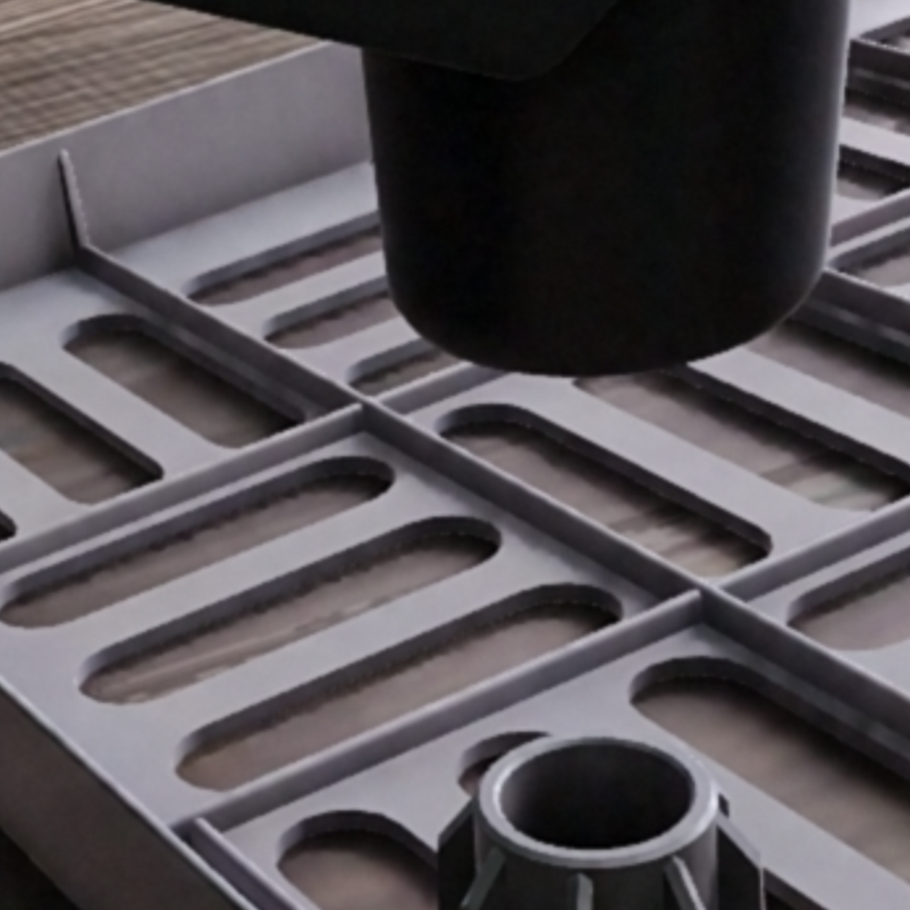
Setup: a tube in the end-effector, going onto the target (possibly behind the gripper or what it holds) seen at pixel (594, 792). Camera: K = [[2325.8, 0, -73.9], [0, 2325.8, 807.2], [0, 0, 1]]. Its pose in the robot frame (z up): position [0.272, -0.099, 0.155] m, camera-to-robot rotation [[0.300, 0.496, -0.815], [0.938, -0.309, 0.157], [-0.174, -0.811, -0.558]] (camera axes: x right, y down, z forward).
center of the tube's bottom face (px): [602, 284]
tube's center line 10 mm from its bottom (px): [600, 106]
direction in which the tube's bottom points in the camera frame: [0.18, 0.78, 0.60]
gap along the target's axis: 31.7 mm
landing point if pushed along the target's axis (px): [608, 766]
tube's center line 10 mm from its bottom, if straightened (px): [600, 102]
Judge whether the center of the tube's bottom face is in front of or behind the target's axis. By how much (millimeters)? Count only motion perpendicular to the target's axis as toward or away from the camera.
behind, 2.6 mm
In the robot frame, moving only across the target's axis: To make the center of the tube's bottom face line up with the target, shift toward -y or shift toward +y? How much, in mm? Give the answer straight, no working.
-y, 2.1 mm
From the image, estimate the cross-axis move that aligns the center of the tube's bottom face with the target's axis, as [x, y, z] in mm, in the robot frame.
[1.9, -2.1, 0.0]
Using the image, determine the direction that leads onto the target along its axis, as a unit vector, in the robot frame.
[0.00, 0.00, -1.00]
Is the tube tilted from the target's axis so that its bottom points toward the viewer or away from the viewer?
away
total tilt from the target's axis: 3°
